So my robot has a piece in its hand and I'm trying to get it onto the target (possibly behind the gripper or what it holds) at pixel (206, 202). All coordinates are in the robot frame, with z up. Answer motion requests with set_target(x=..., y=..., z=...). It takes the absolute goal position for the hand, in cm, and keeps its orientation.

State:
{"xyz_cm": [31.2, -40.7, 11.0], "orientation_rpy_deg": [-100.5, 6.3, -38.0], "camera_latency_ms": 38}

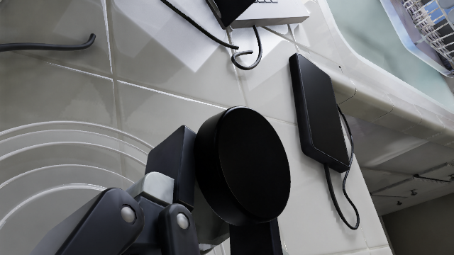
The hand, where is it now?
[31.2, -40.7, 11.0]
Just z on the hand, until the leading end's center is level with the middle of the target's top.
set_target(x=31.2, y=-40.7, z=7.9)
